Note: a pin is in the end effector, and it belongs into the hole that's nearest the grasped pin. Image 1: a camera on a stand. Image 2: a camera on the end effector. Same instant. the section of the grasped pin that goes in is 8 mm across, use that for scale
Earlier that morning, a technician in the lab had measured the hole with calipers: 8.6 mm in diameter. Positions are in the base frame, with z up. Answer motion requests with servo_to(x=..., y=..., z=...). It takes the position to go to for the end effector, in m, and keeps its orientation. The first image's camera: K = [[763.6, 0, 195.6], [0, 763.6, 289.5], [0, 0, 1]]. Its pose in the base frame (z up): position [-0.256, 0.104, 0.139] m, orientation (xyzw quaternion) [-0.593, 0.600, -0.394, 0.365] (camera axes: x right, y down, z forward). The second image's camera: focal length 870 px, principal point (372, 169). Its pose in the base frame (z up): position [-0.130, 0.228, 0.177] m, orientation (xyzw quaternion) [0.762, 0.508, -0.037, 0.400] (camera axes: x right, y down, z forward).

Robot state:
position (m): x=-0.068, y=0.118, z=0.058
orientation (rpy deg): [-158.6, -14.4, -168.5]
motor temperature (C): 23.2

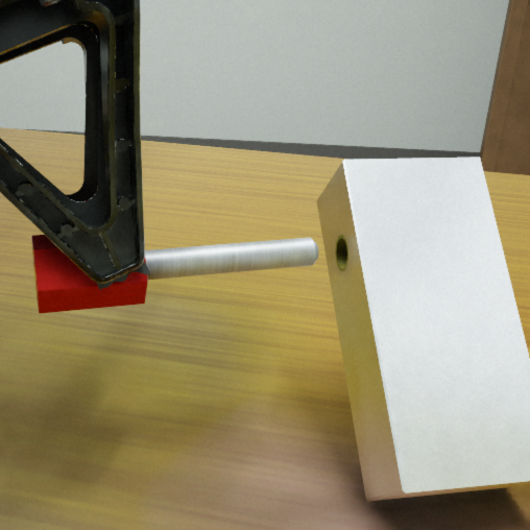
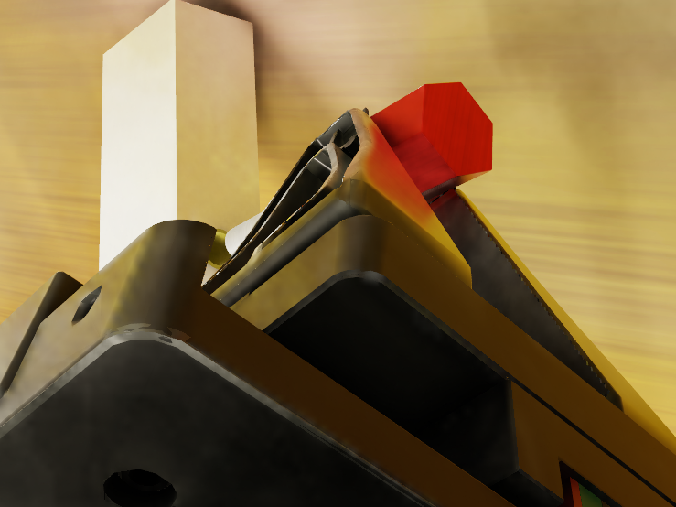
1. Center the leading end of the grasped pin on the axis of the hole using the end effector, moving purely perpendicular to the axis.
servo_to(x=-0.068, y=0.118, z=0.057)
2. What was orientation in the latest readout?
[-158.6, -14.4, -168.5]
